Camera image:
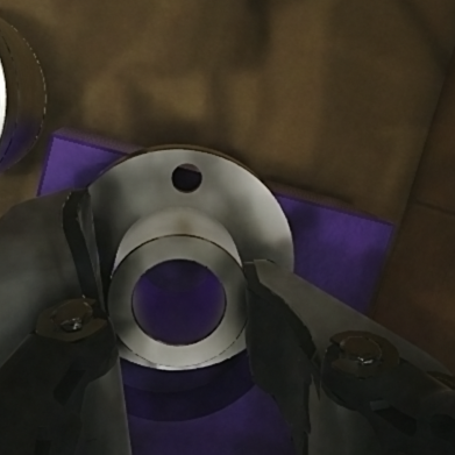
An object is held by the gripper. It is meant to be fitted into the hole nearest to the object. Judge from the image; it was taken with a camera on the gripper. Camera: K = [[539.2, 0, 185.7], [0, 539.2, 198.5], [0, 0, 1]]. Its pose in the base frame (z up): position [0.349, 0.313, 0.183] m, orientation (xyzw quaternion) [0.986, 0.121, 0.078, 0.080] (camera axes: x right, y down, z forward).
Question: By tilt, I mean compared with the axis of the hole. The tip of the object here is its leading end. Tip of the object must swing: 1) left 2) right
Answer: 1

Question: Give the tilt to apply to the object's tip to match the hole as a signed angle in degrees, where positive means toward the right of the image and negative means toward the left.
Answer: -7°

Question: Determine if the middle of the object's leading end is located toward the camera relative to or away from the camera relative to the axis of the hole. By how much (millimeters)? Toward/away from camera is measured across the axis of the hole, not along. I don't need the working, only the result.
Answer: Toward, 21.5 mm

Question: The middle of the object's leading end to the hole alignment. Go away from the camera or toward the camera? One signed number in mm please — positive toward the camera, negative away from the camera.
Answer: -21.5

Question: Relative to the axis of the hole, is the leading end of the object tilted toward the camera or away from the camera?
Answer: Toward

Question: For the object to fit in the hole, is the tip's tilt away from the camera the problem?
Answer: No

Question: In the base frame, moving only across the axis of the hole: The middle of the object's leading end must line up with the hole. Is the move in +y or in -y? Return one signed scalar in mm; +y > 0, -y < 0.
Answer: -20.9

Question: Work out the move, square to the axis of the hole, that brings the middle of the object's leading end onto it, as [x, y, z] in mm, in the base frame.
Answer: [7.3, -20.9, 0.0]

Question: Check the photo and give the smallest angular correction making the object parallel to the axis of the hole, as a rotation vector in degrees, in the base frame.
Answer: [-5, 5, 0]

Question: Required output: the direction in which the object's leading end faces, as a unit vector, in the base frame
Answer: [0.08, 0.10, -0.99]
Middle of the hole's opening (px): (178, 321)
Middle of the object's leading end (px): (176, 256)
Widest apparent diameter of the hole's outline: 220 px
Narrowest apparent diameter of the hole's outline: 203 px
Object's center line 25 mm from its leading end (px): (178, 300)
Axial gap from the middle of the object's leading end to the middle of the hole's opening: 11.9 mm
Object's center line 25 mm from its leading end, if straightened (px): (191, 291)
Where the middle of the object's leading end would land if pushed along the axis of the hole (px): (171, 243)
